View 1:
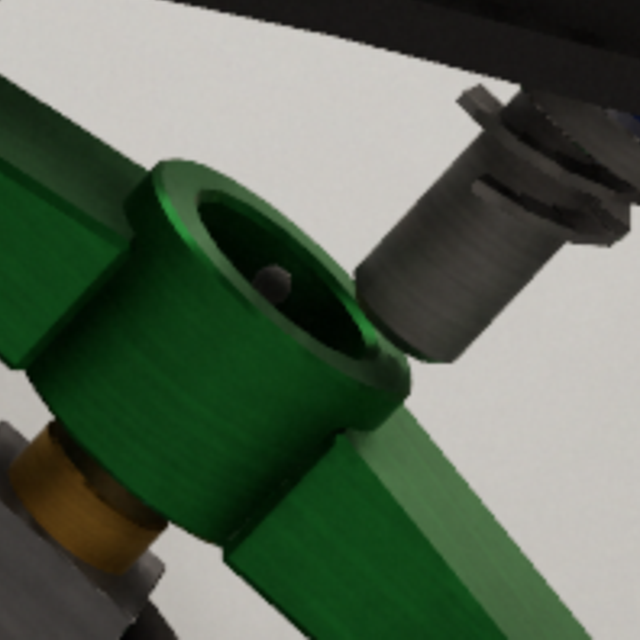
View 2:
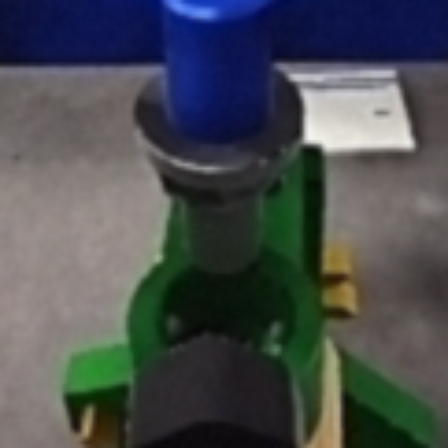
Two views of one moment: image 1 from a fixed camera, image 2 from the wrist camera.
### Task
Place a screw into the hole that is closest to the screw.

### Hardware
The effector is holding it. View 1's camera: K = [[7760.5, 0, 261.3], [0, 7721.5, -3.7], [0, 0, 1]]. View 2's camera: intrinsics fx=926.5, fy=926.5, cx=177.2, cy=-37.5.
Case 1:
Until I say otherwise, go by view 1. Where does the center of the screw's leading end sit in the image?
(394, 326)
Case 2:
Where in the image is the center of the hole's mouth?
(287, 275)
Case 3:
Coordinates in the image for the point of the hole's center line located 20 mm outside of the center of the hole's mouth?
(439, 113)
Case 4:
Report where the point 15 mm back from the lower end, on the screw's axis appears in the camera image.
(506, 205)
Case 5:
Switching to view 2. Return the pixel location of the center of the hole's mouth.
(224, 314)
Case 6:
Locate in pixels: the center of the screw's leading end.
(222, 248)
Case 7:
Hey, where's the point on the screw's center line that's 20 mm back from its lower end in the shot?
(220, 159)
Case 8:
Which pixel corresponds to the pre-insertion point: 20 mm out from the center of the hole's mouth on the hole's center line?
(218, 224)
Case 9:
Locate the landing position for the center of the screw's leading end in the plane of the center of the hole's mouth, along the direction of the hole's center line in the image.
(223, 260)
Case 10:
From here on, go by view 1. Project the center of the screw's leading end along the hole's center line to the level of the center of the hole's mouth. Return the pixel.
(373, 349)
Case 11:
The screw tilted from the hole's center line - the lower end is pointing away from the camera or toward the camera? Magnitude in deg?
2 deg away
